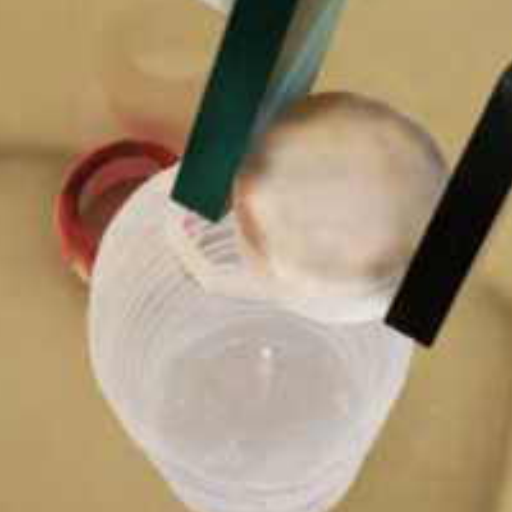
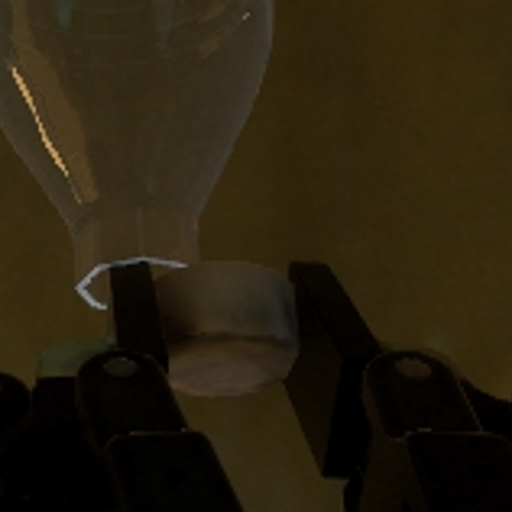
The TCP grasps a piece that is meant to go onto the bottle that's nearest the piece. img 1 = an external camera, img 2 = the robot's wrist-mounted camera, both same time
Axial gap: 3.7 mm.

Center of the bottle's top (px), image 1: [245, 202]
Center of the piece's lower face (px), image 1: [338, 227]
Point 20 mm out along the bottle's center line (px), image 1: [241, 144]
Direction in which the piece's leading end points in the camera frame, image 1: [-0.06, 0.46, 0.88]
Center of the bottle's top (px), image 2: [138, 286]
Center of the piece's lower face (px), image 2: [215, 297]
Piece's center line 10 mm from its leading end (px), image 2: [219, 347]
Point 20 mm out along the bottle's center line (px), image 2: [144, 388]
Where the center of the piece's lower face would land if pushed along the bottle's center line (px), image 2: [213, 279]
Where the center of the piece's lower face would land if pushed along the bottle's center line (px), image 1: [337, 236]
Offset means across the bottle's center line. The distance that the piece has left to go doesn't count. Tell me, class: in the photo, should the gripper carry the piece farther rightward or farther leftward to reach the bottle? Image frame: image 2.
It should carry it farther leftward.
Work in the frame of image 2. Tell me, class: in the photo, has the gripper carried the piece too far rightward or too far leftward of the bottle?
It has carried it too far rightward.
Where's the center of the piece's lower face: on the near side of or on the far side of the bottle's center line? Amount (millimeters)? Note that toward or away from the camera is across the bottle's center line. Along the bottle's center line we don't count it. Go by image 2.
Near side, 0.2 mm
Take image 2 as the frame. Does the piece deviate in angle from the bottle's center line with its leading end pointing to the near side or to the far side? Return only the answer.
Far side
